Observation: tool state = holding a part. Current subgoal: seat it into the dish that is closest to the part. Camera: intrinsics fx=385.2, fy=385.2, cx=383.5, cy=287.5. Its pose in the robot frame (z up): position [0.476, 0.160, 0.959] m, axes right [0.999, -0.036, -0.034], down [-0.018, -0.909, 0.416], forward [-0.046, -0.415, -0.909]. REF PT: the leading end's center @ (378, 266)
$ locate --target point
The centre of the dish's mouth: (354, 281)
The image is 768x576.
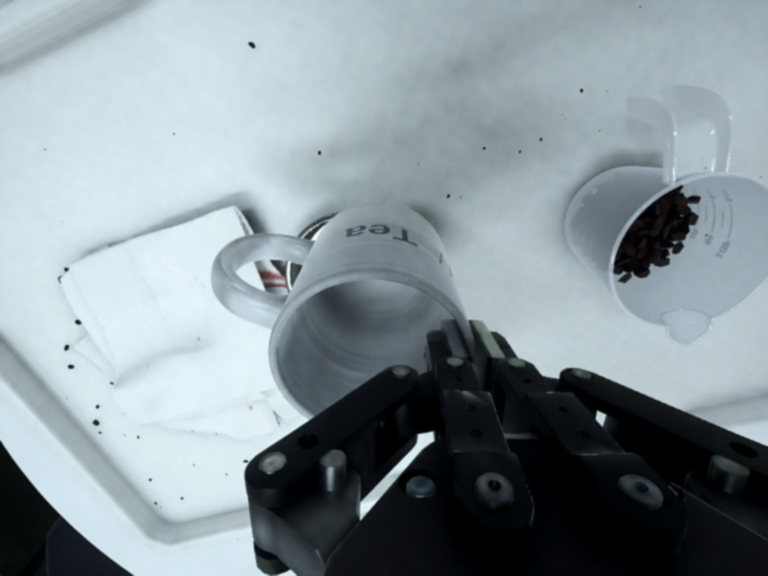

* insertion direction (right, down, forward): [0.03, -0.42, 0.91]
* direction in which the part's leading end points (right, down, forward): [0.02, -0.46, 0.89]
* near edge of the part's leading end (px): (392, 202)
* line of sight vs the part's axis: 24°
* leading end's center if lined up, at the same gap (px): (350, 297)
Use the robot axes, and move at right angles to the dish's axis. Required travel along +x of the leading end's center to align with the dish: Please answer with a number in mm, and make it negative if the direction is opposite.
-19
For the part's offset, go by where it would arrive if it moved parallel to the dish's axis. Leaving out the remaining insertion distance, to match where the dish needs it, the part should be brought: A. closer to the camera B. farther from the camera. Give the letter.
B
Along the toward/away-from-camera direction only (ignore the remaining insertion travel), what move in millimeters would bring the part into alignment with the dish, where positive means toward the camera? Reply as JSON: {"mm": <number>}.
{"mm": -24}
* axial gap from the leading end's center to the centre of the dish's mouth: 26 mm
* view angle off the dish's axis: 24°
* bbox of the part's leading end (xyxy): [312, 200, 445, 323]
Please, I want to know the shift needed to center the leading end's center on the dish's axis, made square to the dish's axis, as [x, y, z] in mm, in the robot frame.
[-18.6, -20.5, 0.0]
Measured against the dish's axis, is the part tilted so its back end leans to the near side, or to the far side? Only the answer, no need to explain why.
far side
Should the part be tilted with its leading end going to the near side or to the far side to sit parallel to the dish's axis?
far side
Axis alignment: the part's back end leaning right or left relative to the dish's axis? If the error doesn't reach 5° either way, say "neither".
neither
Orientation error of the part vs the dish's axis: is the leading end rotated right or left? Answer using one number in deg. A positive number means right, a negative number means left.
-2
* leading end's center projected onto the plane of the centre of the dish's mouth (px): (380, 252)
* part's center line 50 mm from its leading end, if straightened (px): (373, 303)
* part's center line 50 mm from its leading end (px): (375, 308)
